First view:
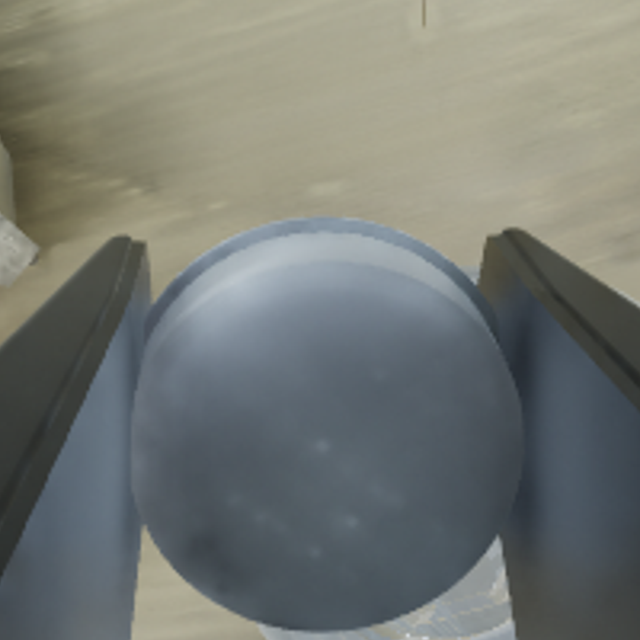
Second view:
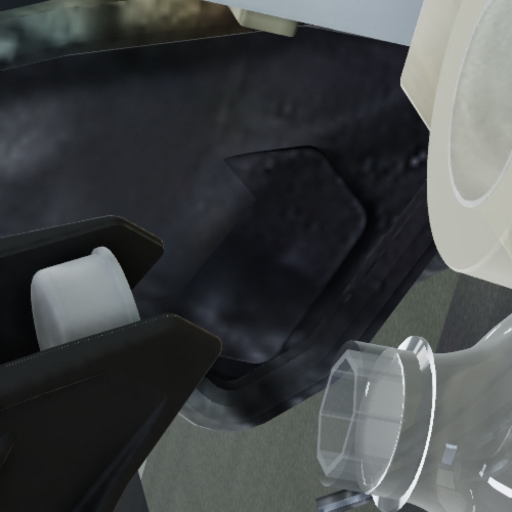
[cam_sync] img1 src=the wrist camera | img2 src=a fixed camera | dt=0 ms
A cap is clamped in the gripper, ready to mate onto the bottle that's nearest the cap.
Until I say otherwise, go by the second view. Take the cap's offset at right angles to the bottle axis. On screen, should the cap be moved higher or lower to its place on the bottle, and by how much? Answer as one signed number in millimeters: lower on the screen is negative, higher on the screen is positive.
-7.4 mm
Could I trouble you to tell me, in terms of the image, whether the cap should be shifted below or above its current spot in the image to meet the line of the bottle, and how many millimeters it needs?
Below, 7.4 mm
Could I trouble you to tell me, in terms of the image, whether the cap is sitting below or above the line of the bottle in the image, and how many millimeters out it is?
Above, 7.4 mm
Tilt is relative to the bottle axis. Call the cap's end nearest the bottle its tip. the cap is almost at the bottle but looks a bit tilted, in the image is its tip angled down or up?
its tip is angled up.
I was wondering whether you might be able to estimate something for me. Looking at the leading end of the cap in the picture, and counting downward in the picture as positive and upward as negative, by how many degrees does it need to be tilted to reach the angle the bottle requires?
+25.2°
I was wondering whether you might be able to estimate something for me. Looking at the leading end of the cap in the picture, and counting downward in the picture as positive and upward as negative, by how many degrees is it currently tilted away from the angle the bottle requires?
-25.2°
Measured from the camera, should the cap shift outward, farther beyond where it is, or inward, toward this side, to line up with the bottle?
Outward
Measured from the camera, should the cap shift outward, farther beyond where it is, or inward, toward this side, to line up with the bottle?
Outward
